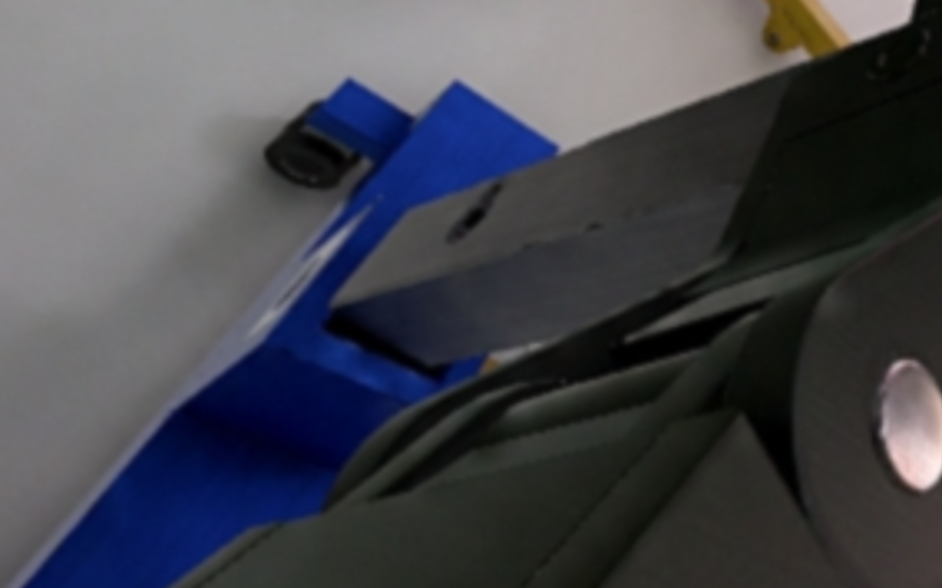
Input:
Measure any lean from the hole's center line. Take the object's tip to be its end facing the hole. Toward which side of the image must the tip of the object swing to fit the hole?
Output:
Right
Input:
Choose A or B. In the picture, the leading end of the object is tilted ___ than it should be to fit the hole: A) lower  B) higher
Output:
B
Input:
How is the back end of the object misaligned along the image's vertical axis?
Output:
Tilted down
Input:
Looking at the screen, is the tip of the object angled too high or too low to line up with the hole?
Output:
Too high
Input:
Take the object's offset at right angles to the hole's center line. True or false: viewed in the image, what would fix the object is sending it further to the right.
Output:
True
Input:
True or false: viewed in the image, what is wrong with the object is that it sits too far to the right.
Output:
False
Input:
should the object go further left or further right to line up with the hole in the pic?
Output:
further right
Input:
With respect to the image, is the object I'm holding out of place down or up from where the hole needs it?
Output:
down
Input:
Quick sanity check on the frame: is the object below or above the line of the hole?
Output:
Below
